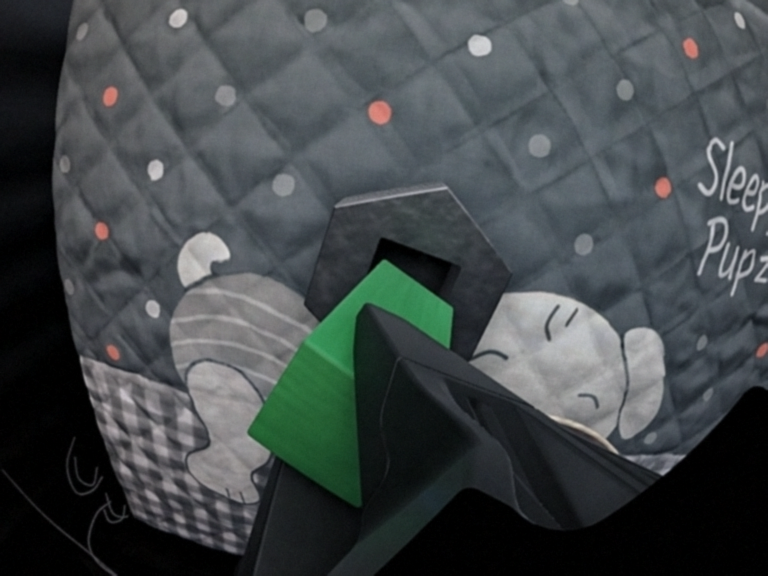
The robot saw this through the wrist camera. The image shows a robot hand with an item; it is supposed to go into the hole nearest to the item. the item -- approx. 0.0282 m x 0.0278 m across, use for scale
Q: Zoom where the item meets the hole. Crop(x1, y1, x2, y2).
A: crop(180, 150, 570, 540)
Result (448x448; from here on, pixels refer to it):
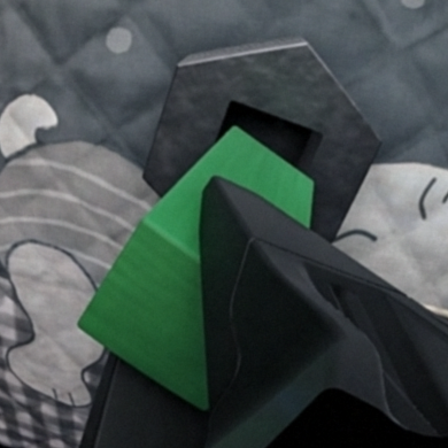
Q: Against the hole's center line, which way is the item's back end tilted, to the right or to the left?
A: left
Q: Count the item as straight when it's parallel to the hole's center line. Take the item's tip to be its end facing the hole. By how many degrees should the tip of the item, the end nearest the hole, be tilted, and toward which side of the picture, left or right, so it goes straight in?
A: 8° to the left
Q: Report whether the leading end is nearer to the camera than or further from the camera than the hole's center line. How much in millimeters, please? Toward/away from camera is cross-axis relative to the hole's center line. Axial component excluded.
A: 6 mm further
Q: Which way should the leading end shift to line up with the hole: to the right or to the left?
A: right
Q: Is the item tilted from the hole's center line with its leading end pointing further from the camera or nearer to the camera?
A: further
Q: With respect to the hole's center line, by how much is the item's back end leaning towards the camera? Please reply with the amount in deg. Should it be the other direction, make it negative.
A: 4
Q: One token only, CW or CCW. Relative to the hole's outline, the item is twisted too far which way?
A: CW
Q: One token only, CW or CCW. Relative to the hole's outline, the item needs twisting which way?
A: CCW
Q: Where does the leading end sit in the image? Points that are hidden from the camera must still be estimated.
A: [247, 189]
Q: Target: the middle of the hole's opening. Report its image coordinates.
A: [260, 160]
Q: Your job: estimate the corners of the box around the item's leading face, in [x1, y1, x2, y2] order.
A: [184, 124, 315, 249]
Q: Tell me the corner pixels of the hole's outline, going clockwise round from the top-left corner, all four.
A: [230, 99], [324, 134], [287, 216], [199, 185]
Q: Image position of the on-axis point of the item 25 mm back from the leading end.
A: [230, 223]
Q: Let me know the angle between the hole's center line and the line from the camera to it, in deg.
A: 20
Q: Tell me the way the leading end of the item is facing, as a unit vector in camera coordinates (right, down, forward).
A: [0.20, -0.27, 0.94]
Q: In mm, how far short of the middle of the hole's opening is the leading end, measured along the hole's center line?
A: 8 mm
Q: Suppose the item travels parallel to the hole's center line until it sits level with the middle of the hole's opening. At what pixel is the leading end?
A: [248, 179]
